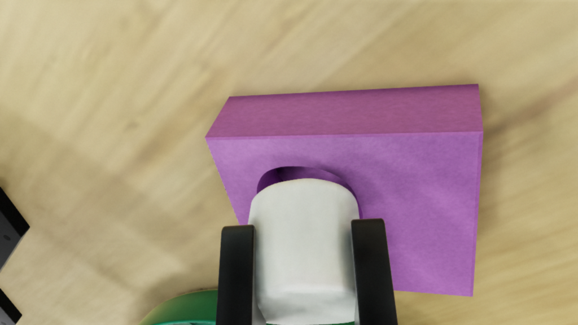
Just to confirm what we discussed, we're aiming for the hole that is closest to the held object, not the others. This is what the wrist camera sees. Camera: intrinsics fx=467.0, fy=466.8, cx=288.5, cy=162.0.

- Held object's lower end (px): (305, 201)
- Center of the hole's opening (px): (307, 207)
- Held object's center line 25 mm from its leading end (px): (307, 296)
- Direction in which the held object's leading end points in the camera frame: [0.00, -0.84, 0.55]
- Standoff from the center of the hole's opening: 6.4 mm
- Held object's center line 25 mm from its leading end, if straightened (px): (281, 281)
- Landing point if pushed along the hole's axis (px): (310, 185)
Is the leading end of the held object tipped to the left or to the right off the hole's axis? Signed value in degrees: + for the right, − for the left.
-16
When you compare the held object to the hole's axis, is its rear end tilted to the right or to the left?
Right
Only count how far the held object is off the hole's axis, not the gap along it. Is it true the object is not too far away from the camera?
Yes
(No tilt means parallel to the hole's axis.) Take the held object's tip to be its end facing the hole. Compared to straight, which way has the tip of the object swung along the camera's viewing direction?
Toward the camera
